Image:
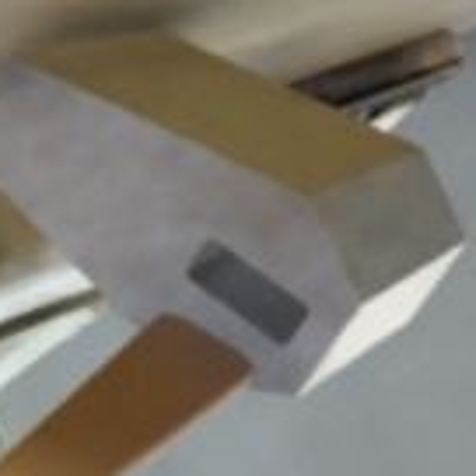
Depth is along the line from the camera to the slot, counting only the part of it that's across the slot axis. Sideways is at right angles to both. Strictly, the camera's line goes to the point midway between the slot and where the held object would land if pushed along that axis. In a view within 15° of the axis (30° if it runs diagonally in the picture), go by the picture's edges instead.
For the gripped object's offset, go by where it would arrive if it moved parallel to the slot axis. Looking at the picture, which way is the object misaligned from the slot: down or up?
Down
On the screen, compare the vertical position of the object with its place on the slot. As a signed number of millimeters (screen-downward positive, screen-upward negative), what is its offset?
+3 mm
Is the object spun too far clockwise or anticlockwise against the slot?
anticlockwise
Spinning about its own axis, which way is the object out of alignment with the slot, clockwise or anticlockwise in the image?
It's out anticlockwise.
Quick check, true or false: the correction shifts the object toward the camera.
False
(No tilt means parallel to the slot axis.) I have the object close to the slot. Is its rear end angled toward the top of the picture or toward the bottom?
Bottom
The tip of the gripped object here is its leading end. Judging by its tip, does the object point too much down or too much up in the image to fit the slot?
up
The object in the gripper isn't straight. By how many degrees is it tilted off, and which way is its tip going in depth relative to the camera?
3°, tip away from the camera
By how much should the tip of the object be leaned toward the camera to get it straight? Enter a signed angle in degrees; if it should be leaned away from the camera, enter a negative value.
3°
